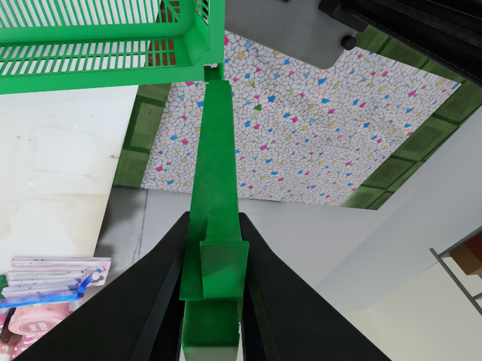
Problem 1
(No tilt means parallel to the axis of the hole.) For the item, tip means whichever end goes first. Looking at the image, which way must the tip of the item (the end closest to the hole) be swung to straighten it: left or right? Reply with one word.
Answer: left
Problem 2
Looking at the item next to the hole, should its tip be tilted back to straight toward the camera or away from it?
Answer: Its tip should be tilted back toward the camera.
